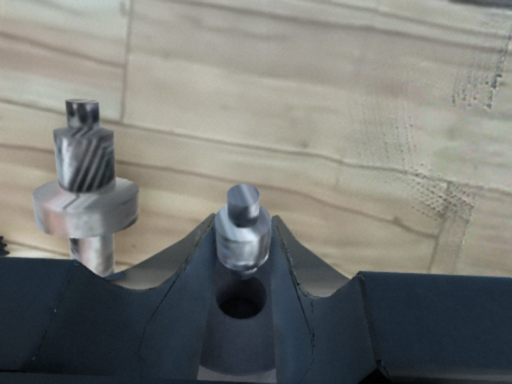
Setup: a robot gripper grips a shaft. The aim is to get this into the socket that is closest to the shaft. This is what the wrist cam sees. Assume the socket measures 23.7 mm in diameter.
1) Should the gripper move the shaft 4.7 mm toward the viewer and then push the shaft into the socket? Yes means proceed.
No. Swing the shaft's back end 4 deg to the right and 2 deg toward the viewer, pivoting on its leading end. Then make that move, and guide it straight in.
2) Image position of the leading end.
[242, 267]
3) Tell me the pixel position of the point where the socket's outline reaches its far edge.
[243, 272]
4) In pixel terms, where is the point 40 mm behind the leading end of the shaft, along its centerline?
[243, 200]
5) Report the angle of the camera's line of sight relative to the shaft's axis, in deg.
37 deg
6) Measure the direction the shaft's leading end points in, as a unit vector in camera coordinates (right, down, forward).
[-0.03, 0.76, 0.65]
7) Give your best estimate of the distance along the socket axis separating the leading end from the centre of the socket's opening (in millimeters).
14.9 mm
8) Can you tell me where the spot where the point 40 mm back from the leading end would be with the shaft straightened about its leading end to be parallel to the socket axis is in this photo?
[249, 204]
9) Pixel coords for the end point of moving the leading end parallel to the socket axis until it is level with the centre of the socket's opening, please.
[241, 285]
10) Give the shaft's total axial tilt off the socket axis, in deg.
4 deg
